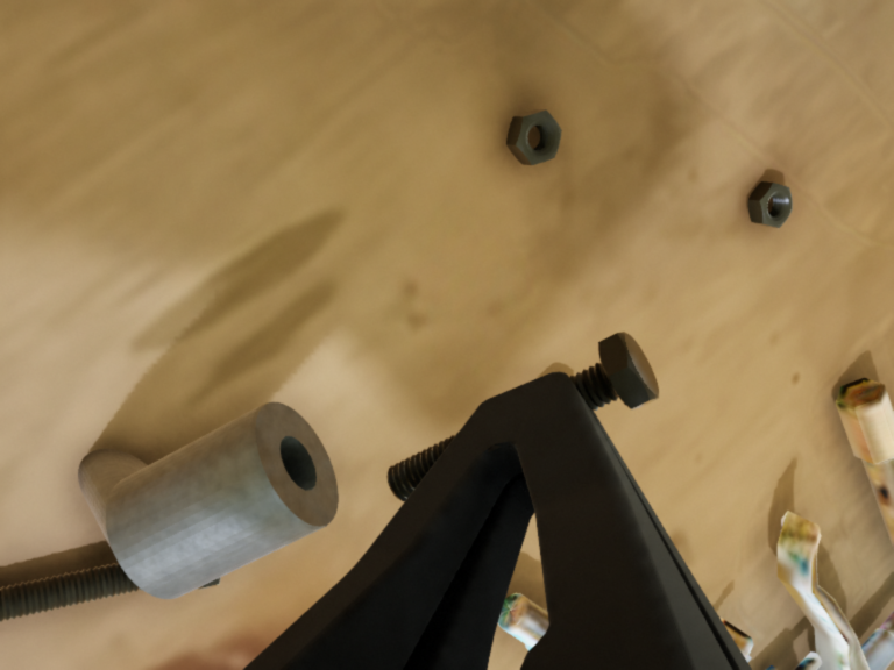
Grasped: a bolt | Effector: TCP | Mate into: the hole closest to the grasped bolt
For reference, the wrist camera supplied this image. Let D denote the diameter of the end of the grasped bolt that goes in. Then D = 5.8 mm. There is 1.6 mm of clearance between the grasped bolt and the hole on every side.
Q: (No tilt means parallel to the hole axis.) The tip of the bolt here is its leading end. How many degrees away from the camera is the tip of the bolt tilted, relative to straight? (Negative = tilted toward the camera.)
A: 4°

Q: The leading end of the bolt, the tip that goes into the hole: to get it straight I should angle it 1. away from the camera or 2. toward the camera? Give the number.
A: 2

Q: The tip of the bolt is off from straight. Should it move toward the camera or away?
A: toward

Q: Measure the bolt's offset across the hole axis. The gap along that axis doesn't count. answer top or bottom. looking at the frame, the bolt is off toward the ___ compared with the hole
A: bottom

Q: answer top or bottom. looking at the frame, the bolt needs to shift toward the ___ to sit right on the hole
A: top
